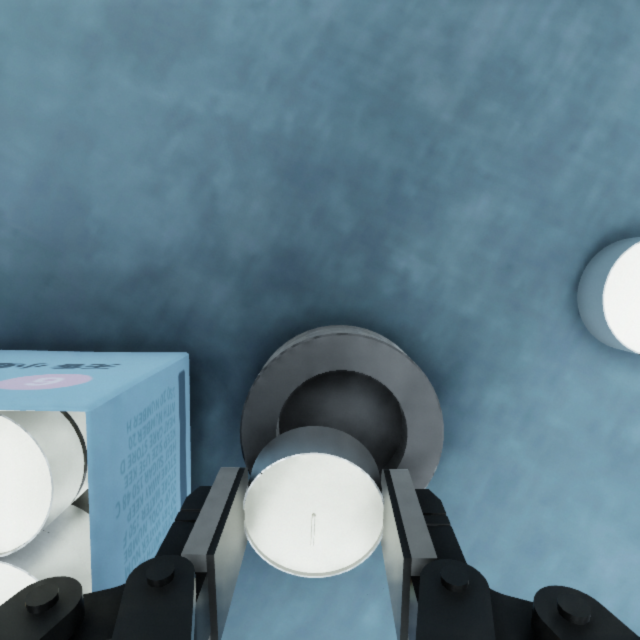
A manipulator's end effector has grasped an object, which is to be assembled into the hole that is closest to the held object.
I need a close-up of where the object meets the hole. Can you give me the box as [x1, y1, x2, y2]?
[150, 260, 530, 640]
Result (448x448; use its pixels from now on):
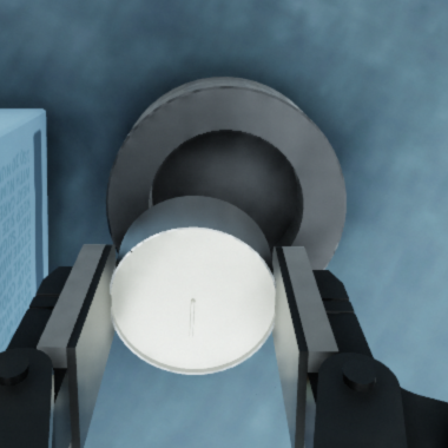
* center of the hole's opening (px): (226, 206)
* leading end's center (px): (194, 264)
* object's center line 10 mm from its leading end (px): (193, 289)
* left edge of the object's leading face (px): (118, 266)
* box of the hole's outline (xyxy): [149, 130, 303, 279]
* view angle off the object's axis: 34°
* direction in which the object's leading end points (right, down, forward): [0.02, -0.25, 0.97]
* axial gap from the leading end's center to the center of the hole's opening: 6 mm
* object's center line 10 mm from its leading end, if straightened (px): (194, 283)
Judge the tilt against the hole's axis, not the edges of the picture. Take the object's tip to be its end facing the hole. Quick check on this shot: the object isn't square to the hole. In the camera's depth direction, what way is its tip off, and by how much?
Toward the camera, 9°
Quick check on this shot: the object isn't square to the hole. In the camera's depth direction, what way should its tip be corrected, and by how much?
Away from the camera, 9°
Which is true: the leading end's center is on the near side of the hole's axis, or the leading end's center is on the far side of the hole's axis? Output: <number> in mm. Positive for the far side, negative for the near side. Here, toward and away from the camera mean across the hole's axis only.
13
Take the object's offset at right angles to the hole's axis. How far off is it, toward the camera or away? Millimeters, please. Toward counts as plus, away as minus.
-13 mm
